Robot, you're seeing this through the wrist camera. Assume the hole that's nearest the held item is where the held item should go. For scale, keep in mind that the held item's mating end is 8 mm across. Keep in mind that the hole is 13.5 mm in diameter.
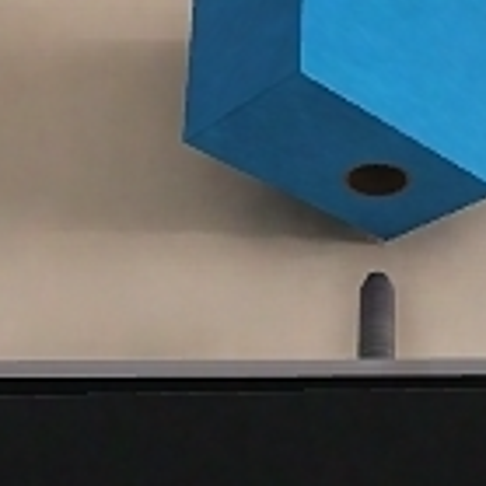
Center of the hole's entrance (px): (377, 180)
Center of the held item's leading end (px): (377, 277)
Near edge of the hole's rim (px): (377, 164)
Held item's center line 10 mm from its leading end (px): (377, 314)
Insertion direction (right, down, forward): [0.00, -0.94, 0.33]
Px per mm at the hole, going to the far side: 2.3
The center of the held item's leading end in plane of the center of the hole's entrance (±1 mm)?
No
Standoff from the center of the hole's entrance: 23 mm
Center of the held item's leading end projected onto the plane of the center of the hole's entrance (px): (378, 186)
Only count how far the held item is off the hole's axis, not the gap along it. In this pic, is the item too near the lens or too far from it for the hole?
Too far
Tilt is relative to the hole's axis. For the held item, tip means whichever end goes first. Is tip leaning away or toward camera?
away
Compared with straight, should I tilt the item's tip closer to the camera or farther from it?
Closer to the camera.
